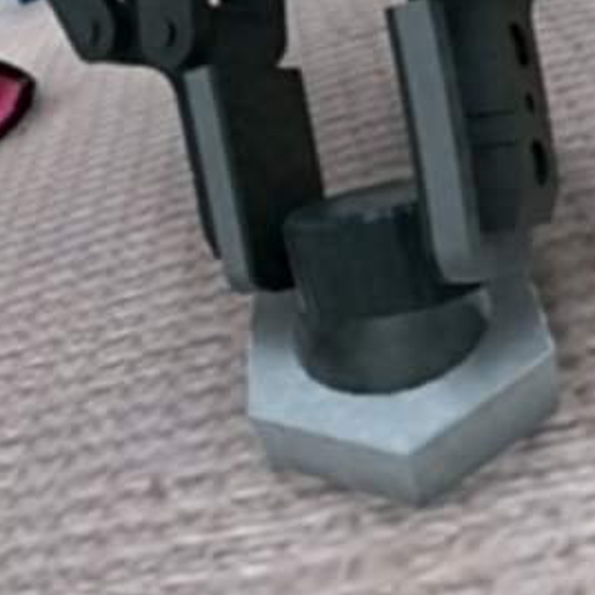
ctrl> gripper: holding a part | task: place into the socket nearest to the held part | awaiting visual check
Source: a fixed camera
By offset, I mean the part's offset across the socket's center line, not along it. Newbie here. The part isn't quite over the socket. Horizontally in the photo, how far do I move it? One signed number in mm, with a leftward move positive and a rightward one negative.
+3.0 mm

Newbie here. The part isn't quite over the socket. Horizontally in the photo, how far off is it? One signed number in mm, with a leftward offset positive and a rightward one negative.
-3.0 mm

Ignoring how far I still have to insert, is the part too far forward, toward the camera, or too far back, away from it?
It's too far forward.

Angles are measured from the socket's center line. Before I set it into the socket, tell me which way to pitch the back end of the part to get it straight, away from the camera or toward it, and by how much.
Toward the camera by 24.9°
